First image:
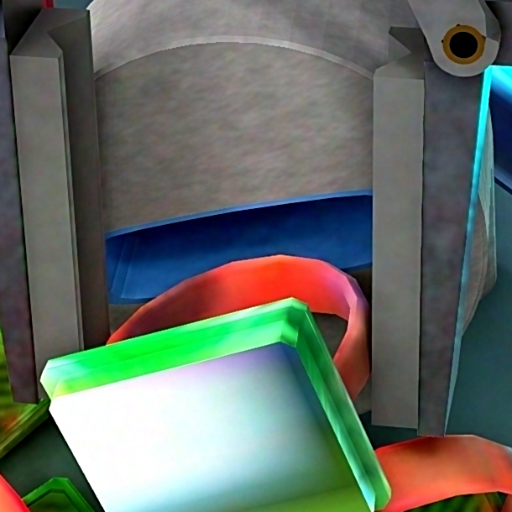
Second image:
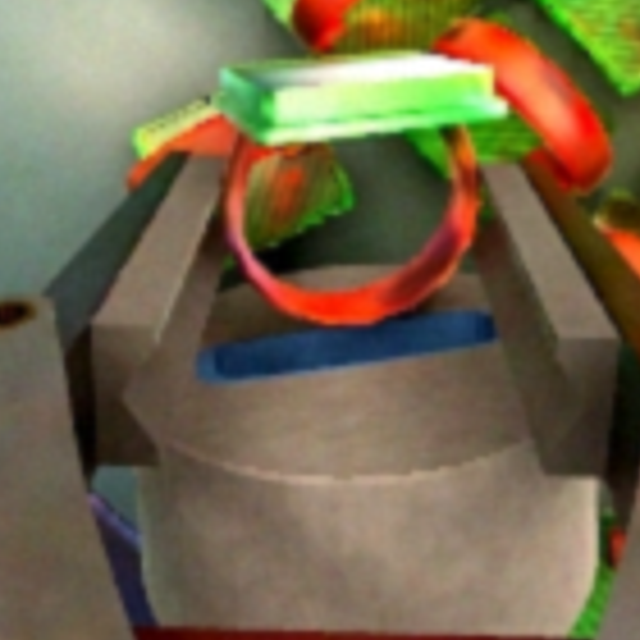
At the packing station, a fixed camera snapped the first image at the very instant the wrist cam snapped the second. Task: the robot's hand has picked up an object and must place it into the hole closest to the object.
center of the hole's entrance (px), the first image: (247, 248)
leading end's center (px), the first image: (247, 285)
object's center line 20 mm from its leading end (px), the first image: (233, 355)
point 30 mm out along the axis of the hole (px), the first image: (226, 355)
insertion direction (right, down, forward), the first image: [0.08, -0.61, 0.79]
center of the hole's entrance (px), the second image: (360, 342)
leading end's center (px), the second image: (359, 316)
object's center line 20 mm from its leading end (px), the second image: (354, 214)
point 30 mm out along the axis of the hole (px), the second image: (353, 182)
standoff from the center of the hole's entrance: 2.3 mm
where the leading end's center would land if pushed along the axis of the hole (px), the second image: (360, 327)
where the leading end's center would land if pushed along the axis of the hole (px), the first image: (248, 277)
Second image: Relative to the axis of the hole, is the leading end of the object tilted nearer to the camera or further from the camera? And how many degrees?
1 deg further
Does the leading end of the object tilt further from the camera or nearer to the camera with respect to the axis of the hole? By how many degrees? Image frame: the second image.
1 deg further
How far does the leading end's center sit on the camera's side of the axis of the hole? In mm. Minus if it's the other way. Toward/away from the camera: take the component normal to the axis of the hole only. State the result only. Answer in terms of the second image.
-6.3
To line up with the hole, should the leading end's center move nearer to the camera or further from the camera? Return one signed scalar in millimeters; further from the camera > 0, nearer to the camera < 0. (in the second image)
-6.3
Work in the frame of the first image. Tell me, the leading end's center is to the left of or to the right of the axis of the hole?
right
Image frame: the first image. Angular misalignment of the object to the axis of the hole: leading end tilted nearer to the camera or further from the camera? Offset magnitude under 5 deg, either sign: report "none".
none
